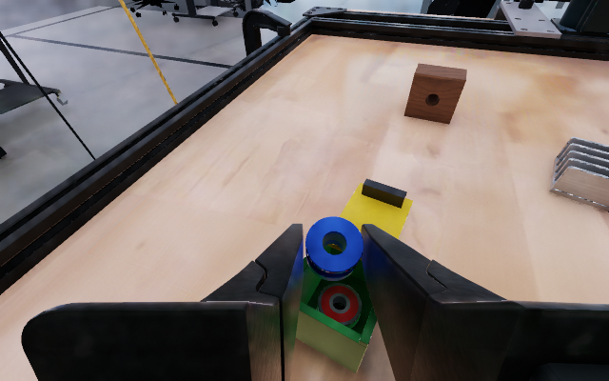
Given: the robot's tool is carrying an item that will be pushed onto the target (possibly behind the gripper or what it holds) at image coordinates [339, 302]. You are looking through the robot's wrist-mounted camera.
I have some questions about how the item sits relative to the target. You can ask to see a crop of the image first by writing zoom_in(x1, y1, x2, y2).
zoom_in(270, 190, 440, 360)
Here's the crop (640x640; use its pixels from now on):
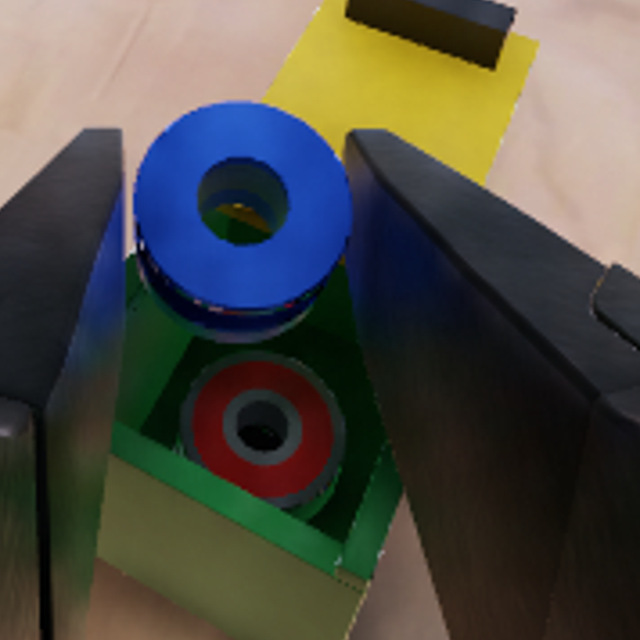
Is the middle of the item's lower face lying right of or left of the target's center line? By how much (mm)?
left, 5.5 mm
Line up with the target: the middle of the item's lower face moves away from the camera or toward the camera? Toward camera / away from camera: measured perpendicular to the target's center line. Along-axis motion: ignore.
toward
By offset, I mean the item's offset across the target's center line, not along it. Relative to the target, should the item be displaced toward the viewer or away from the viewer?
Toward the viewer
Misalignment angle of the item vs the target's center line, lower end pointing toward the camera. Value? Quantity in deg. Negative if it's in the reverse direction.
-17
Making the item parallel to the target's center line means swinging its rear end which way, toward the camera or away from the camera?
away
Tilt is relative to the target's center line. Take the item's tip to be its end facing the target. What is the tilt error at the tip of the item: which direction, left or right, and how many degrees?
Left, 3°
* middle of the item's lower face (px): [232, 244]
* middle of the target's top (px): [262, 425]
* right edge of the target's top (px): [347, 440]
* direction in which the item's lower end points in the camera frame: [0.02, 0.49, 0.87]
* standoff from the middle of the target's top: 25.7 mm
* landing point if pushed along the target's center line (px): [221, 364]
